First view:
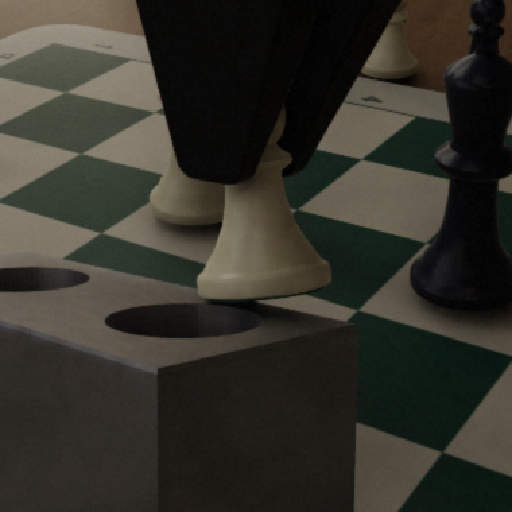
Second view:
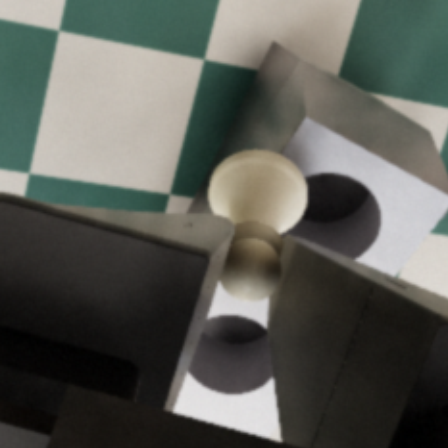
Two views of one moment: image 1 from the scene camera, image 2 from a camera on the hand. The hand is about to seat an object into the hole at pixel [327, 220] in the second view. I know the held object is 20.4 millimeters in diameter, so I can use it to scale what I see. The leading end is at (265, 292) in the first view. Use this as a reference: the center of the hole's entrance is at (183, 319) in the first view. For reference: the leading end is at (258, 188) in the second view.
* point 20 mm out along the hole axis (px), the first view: (183, 180)
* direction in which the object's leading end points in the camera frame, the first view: [0.11, 0.99, 0.11]
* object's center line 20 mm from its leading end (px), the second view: (252, 247)
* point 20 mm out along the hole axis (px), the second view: (332, 270)
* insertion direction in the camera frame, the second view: [0.10, -0.39, 0.92]
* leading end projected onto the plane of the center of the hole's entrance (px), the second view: (258, 185)
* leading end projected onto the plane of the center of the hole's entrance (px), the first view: (265, 303)
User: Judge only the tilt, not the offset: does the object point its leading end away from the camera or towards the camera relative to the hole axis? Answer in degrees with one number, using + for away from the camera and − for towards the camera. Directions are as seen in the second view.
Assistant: -7
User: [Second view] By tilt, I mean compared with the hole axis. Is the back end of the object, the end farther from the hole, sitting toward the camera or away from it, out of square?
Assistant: Away from it
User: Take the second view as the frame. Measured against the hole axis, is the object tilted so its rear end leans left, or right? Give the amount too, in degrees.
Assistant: 3 degrees left
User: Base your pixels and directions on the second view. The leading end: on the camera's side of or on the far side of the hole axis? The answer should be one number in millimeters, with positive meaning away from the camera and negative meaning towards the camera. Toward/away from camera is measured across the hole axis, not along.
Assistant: -8.9
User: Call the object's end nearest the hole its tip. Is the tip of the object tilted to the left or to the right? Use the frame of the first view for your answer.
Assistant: The tip is tilted to the right.
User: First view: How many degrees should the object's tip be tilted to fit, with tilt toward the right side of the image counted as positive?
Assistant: -6°
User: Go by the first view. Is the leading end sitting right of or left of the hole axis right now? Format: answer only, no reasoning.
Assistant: right
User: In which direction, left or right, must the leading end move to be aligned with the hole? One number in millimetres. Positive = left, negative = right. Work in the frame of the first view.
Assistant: 12.1
